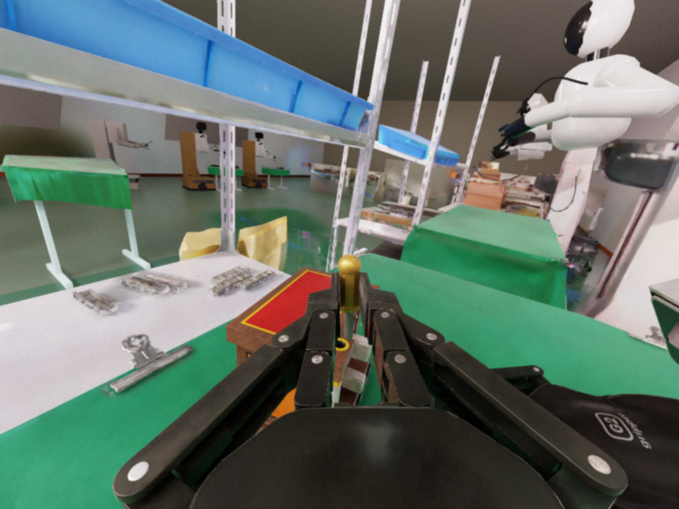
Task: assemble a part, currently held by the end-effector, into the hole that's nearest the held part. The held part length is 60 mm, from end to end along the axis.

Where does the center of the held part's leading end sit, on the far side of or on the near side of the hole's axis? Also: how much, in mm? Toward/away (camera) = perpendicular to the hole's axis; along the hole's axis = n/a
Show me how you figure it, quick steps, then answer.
Leading end at [348, 339], hole at [339, 344]
Gap along the axis ≈ 7.6 mm
Pushed straight in, it lands at [347, 348]
Its miss has a component of 2.7 px to the near side
Scale that way ≈ 0.98 px/mm
Offset = 2.7 / 0.98 = 2.8 mm
So: near side, 2.8 mm
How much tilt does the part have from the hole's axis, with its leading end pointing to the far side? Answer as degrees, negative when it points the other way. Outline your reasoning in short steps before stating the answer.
If it were straight, the part would be seen about 52° from end-on
It's seen about 53° from end-on
Its top leans 53 - 52 = 1° to the far side, so its leading end points to the near side
So: -1
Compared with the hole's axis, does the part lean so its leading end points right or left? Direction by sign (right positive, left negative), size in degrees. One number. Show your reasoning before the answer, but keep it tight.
Leading end at [348, 339]
50 mm back along its center line: [349, 270]
If it were straight, that would be at [359, 271]
The difference has a component of 9.9 px left
At about 1.65 px/mm, that's 9.9 / 1.65 = 6.0 mm
Its top leans asin(6.0 / 50) = 7° that way, so its leading end points right
So: +7
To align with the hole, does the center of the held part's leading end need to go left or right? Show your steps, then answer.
Leading end at [348, 339], hole at [339, 344]
Gap along the axis ≈ 7.6 mm
Pushed straight in, it lands at [347, 348]
Its miss has a component of 7.7 px right
Scale that way ≈ 1.46 px/mm
Offset = 7.7 / 1.46 = 5.3 mm
So: left
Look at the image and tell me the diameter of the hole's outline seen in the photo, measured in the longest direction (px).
10 px
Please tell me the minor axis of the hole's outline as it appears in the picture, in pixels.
7 px
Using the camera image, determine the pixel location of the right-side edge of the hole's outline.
[345, 345]
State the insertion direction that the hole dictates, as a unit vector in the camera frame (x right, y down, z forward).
[-0.12, 0.93, 0.35]
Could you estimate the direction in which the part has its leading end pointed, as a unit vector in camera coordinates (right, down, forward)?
[0.00, 0.94, 0.33]
